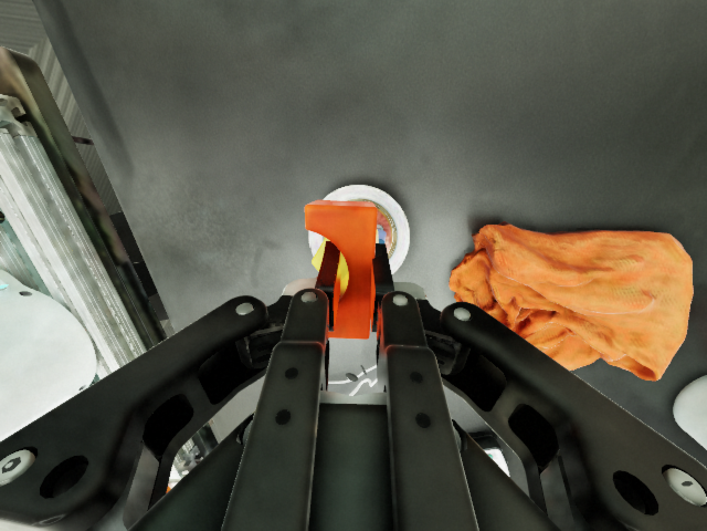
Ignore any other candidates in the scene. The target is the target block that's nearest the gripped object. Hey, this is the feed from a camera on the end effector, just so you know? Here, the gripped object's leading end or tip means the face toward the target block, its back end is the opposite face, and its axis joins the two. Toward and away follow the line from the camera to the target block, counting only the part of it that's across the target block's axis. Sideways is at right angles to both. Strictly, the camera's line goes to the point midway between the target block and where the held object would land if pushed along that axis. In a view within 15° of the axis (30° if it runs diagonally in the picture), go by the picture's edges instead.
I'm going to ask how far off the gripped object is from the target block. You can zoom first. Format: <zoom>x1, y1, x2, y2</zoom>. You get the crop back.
<zoom>240, 170, 430, 360</zoom>
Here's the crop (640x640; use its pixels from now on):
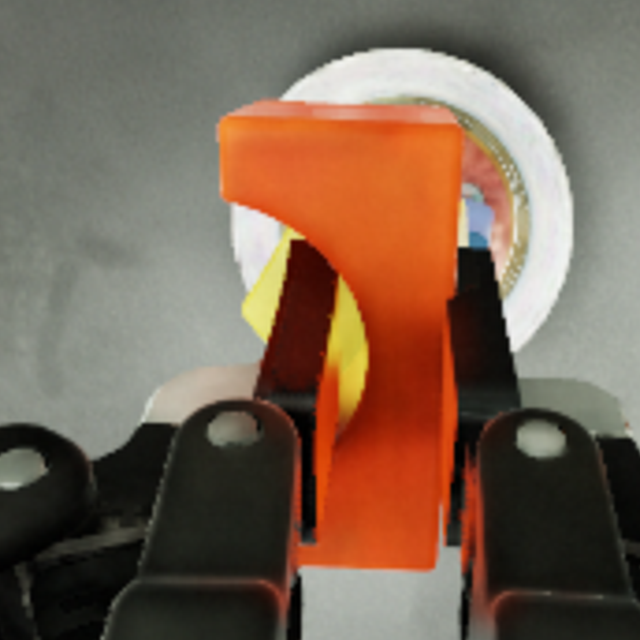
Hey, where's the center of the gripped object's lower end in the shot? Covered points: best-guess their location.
[348, 299]
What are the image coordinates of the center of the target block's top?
[354, 307]
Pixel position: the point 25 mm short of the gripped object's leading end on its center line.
[337, 351]
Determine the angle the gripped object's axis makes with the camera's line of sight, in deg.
16°
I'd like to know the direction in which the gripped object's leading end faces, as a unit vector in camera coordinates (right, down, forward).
[0.02, -0.30, 0.95]
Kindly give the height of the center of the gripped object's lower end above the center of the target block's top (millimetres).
14.1 mm
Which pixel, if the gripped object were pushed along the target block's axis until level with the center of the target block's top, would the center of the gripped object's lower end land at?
[361, 278]
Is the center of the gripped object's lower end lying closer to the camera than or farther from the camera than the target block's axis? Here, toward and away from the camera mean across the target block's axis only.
closer
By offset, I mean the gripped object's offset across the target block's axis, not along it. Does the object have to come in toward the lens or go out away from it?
out
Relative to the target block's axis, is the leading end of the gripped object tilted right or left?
left
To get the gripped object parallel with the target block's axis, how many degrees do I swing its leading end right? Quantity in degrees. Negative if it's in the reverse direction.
6
